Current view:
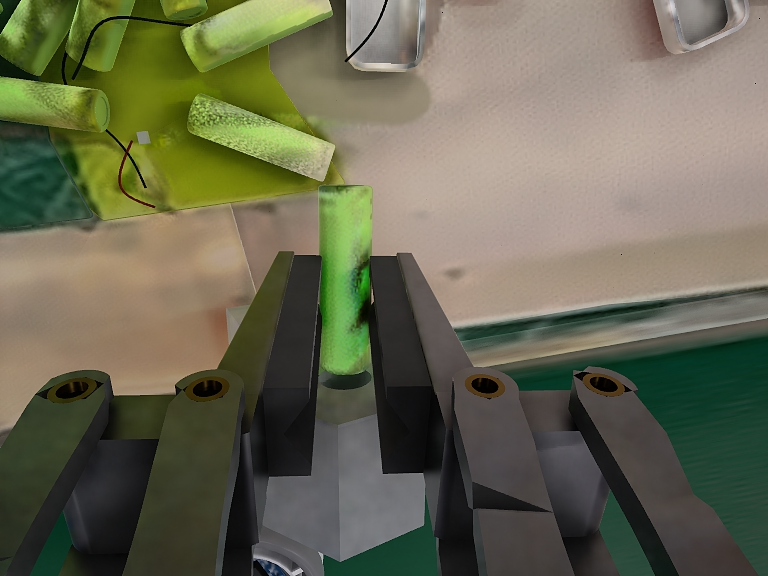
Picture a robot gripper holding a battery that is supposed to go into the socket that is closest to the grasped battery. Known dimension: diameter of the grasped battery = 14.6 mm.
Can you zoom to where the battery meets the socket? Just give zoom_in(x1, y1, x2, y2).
zoom_in(270, 200, 510, 440)
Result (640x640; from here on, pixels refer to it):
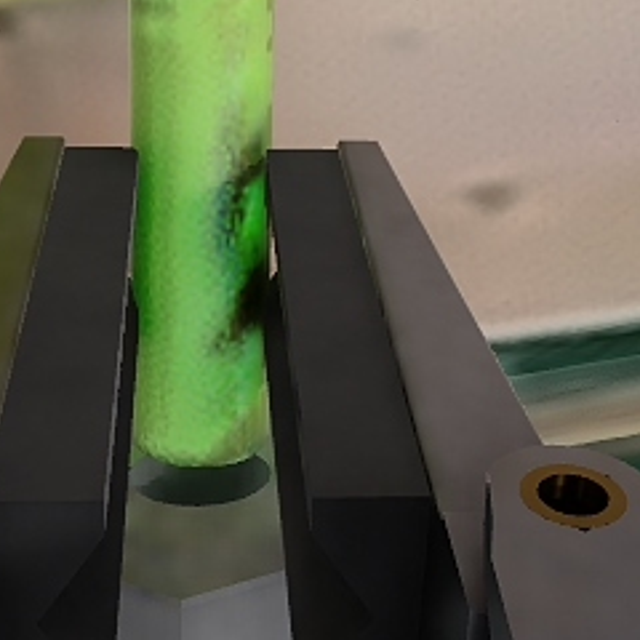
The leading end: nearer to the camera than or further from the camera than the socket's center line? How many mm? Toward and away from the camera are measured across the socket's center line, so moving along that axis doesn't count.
4.1 mm further
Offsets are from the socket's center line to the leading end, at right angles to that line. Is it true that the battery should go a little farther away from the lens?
No
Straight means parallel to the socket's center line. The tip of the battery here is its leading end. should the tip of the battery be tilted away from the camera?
yes
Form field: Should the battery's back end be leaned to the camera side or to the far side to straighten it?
The back end should be leaned 3° to the camera side.
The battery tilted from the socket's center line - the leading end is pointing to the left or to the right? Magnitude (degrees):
1° left
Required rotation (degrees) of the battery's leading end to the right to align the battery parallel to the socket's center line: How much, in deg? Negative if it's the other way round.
1
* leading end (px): (200, 443)
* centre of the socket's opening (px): (199, 473)
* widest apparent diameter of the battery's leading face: 135 px
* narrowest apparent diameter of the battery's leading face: 50 px
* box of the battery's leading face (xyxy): [133, 419, 268, 469]
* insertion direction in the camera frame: [-0.01, 0.96, 0.27]
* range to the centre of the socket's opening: 14.8 cm
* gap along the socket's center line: 1.6 mm
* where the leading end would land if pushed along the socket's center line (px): (201, 457)
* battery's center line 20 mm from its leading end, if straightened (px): (198, 269)
